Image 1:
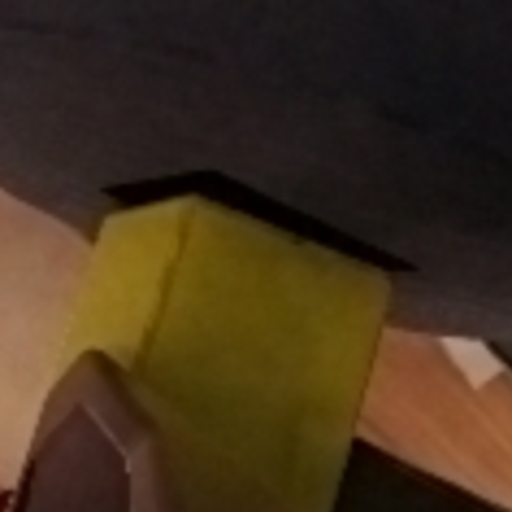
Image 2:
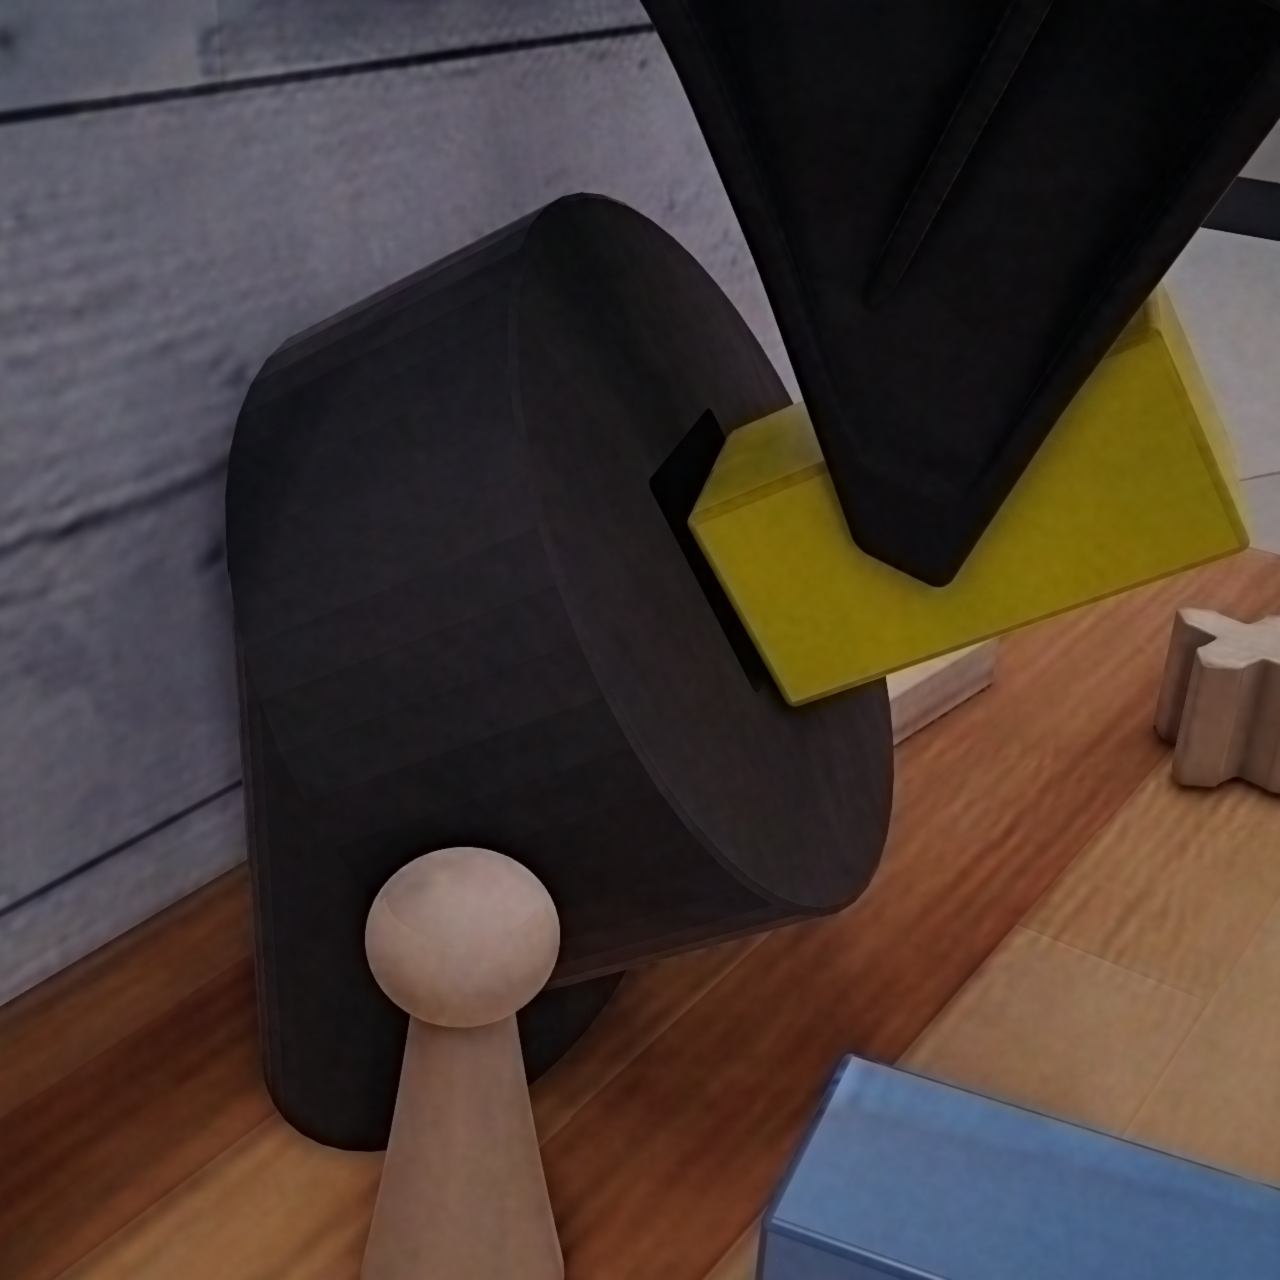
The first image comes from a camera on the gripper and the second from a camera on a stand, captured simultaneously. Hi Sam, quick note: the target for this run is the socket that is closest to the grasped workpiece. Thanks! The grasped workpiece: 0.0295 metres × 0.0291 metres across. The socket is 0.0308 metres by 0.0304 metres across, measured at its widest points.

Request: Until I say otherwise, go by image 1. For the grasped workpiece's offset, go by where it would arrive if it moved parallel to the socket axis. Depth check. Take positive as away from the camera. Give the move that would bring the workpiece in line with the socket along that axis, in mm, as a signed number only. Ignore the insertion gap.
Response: -5
